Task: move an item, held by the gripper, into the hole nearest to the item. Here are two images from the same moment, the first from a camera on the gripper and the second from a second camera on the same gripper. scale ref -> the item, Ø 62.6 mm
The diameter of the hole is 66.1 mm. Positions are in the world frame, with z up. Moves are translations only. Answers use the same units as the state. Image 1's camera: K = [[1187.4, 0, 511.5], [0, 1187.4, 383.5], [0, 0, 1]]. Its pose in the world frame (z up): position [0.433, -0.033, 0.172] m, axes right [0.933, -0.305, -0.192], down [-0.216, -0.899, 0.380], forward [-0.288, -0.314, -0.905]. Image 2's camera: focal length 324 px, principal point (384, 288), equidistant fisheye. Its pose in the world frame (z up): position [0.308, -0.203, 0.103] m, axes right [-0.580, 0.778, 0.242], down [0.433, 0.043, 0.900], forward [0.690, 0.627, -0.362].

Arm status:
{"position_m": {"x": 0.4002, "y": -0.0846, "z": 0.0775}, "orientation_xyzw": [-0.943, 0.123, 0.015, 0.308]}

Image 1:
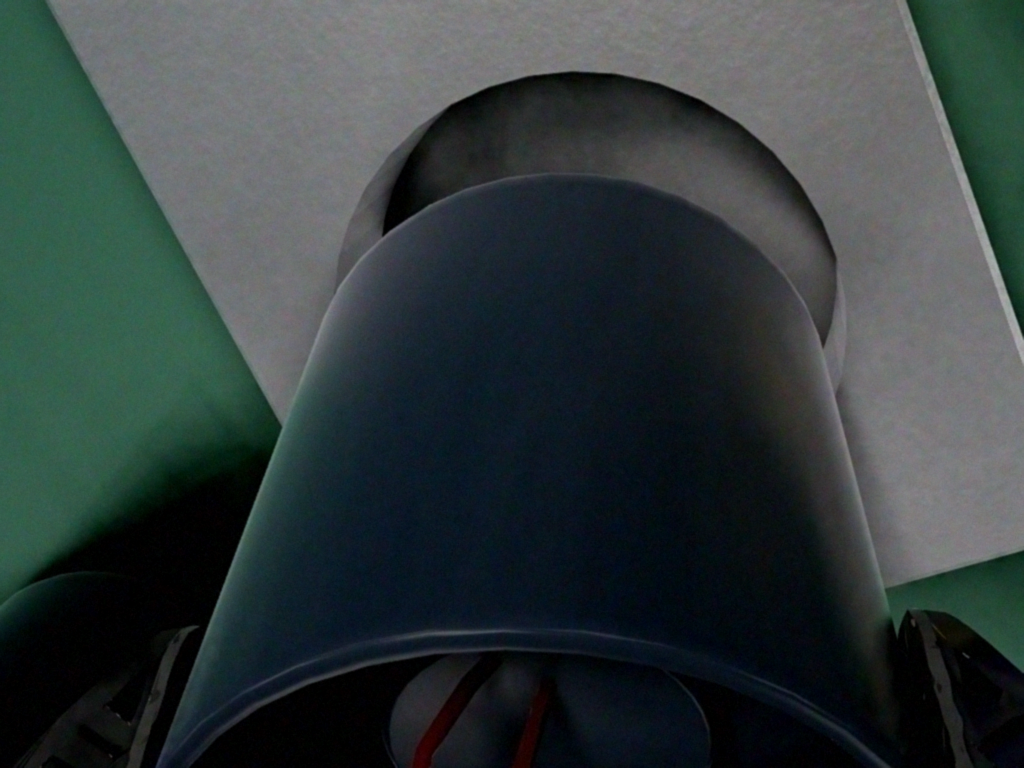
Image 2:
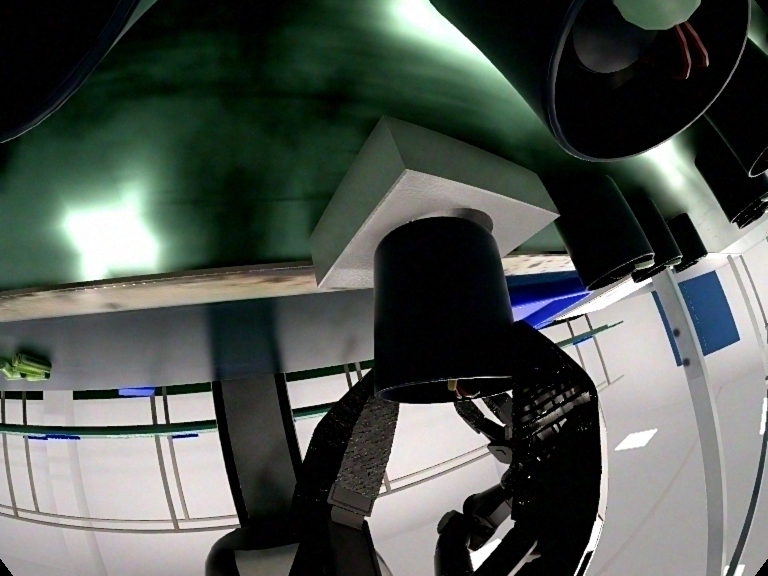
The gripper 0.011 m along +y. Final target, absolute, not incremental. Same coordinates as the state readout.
{"x": 0.4002, "y": -0.0736, "z": 0.0775}
